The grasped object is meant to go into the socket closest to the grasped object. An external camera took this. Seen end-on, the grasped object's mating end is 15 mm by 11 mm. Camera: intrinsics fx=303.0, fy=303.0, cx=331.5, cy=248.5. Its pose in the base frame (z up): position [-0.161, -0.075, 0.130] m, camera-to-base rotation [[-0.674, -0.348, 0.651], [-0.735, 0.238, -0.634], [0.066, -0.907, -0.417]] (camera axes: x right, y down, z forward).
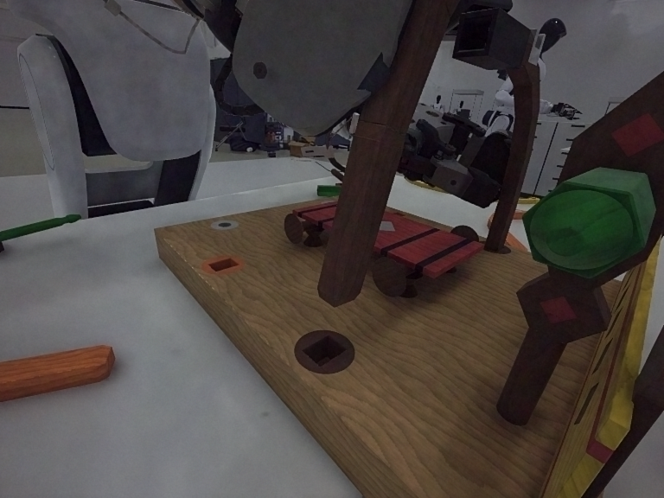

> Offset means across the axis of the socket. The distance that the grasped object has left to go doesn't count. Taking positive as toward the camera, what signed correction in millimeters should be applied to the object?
-4 mm
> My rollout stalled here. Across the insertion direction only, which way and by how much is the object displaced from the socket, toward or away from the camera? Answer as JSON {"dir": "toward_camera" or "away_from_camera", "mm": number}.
{"dir": "toward_camera", "mm": 4}
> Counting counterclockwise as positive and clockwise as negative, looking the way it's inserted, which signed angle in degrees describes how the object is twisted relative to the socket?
4°
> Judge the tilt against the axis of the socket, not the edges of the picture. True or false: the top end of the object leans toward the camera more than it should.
False
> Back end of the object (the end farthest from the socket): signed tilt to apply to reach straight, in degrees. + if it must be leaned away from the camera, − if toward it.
-4°
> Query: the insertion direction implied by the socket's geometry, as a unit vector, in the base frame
[0.00, 0.00, -1.00]
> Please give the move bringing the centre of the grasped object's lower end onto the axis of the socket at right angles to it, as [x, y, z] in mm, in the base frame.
[5.2, -0.4, 0.0]
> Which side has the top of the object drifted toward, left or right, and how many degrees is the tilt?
Right, 9°
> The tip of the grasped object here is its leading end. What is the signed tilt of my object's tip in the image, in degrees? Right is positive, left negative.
-9°
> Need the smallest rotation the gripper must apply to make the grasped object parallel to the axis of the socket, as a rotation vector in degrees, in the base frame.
[-9, 4, 0]
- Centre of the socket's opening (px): [324, 350]
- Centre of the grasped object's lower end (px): [336, 298]
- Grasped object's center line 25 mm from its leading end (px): [352, 242]
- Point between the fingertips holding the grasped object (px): [403, 95]
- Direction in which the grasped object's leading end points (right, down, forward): [-0.22, 0.91, 0.35]
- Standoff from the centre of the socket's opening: 0.031 m
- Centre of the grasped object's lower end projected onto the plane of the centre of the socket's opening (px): [331, 357]
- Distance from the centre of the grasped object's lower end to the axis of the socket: 0.005 m
